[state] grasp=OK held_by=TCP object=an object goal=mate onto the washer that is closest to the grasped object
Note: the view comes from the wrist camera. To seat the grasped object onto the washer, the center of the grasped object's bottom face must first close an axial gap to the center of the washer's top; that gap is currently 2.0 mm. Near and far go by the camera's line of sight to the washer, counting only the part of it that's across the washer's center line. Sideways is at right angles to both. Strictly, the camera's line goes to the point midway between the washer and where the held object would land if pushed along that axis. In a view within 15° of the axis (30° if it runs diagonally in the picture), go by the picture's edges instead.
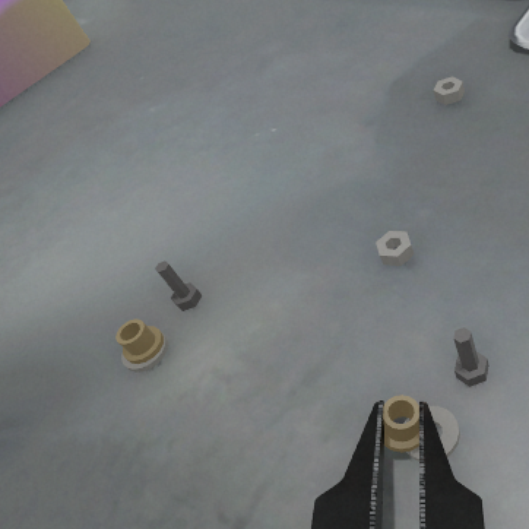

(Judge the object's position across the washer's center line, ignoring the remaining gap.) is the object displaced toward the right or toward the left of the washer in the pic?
toward the left
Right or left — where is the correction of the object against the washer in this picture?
Right
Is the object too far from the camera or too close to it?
Too far from the camera, by 3.8 mm.
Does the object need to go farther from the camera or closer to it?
Closer to the camera, by 3.8 mm.
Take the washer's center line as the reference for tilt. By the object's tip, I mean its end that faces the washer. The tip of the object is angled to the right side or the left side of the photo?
It is angled to the left side.
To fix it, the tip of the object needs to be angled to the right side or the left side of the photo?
It needs to be angled to the right side.
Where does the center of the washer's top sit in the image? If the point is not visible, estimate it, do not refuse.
(429, 432)
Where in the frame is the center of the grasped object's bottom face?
(402, 428)
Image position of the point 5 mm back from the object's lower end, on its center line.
(401, 419)
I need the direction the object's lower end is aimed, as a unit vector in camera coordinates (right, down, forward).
[0.03, 0.66, 0.75]
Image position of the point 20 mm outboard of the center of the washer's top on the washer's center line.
(413, 396)
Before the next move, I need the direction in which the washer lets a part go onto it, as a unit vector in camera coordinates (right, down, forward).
[0.22, 0.63, 0.75]
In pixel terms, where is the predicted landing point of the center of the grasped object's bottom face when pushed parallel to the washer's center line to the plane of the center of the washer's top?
(404, 431)
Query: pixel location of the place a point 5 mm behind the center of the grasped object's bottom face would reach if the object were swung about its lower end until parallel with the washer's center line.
(398, 419)
